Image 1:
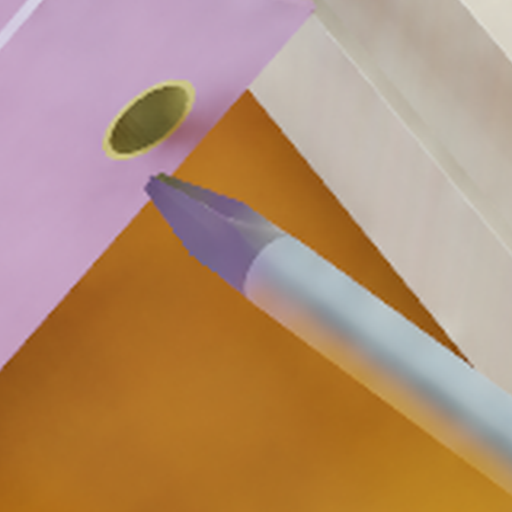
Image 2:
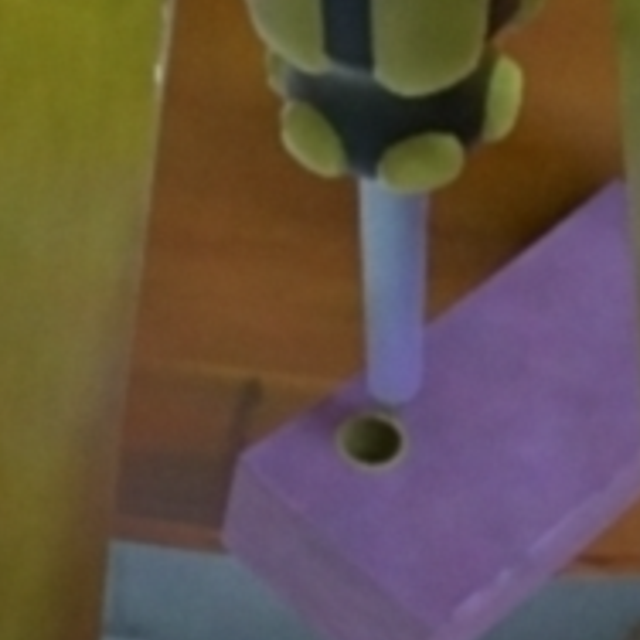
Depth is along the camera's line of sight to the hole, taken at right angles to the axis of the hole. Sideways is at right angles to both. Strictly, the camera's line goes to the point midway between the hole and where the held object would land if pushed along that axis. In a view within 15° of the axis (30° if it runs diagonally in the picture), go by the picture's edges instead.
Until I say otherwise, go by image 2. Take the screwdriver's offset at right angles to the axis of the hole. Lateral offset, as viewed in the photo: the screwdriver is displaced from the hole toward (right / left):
Right
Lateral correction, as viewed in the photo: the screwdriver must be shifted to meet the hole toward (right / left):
Left
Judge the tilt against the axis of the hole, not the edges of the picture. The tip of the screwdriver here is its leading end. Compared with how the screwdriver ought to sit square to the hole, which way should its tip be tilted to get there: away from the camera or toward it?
Toward it
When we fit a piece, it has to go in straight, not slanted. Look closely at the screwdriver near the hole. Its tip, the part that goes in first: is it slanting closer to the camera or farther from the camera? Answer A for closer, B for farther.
B
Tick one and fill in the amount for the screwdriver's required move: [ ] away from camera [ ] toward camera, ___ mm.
Toward camera, 2.4 mm
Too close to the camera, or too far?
Too far.
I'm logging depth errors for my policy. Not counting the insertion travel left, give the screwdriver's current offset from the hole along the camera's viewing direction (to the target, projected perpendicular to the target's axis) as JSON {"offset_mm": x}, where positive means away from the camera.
{"offset_mm": 2.4}
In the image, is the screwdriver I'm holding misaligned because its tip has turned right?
Yes
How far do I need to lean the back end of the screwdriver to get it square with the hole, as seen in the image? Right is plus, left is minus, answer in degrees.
5°
